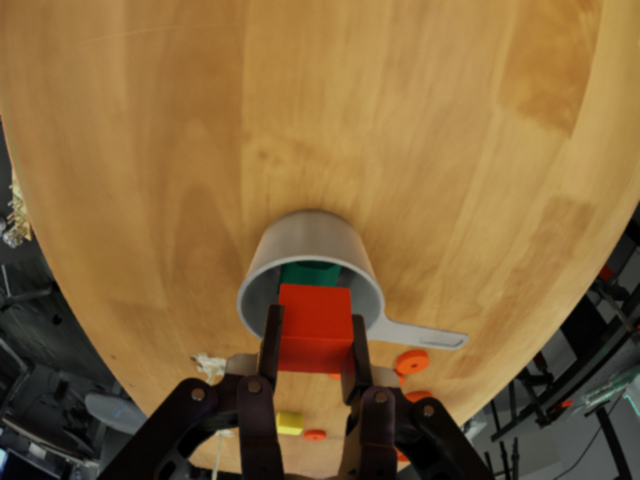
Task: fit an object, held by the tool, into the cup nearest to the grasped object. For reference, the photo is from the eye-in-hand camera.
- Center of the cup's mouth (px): (310, 314)
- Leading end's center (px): (313, 304)
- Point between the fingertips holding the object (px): (312, 322)
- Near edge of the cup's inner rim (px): (310, 260)
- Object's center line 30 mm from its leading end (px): (312, 353)
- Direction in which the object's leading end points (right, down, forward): [-0.01, -0.57, 0.82]
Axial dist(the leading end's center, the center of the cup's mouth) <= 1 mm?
No
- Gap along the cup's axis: 10.9 mm
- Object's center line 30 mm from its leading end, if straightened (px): (312, 353)
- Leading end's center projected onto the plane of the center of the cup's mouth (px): (313, 289)
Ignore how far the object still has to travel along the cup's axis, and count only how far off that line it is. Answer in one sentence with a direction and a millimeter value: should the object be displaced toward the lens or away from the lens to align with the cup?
It should be displaced 20.2 mm away from the lens.
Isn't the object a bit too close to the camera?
Yes
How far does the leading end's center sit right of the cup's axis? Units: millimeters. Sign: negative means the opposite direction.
1.4
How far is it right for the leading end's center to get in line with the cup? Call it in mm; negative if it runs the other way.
-1.4
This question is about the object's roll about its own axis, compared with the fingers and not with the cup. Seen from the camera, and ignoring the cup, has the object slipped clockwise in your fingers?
No
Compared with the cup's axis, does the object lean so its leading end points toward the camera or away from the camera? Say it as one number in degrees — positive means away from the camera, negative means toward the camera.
1
